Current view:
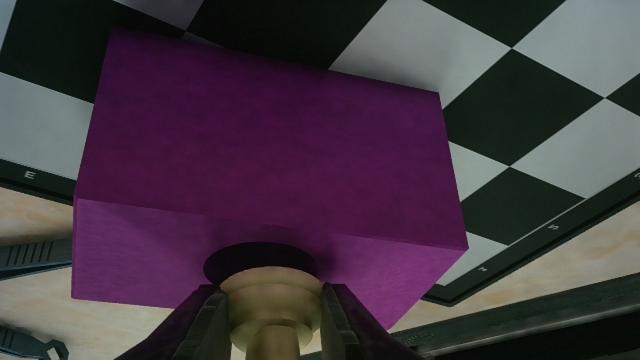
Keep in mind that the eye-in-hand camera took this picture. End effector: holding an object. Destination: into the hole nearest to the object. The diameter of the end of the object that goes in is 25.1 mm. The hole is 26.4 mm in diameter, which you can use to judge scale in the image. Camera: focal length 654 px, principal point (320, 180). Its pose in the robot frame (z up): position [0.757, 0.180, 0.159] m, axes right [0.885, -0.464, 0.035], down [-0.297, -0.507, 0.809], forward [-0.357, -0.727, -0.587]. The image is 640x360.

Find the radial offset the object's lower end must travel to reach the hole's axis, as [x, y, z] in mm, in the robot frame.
[-1.2, 2.7, 0.0]
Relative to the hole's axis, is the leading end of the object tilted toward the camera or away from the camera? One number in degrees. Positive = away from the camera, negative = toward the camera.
2.8
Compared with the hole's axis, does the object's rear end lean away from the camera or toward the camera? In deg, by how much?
toward, 2.8°
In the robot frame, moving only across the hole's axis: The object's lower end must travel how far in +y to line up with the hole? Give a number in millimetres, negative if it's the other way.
2.7
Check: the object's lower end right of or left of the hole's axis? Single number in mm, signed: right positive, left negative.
2.4
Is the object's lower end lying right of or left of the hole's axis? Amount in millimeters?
right, 2.4 mm
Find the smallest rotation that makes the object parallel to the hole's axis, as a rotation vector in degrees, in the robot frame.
[2, -2, 0]
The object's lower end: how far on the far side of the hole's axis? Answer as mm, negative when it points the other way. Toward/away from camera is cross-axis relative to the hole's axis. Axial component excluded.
1.6
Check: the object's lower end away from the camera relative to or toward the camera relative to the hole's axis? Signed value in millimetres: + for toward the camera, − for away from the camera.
-1.6
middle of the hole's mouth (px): (261, 270)
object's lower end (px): (271, 293)
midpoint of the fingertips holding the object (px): (270, 280)
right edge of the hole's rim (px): (318, 271)
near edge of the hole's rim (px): (261, 241)
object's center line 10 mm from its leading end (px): (271, 334)
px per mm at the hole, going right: 4.4
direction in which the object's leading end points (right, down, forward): [-0.05, -0.78, 0.62]
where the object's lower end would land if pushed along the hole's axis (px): (271, 274)
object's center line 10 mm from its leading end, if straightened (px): (271, 335)
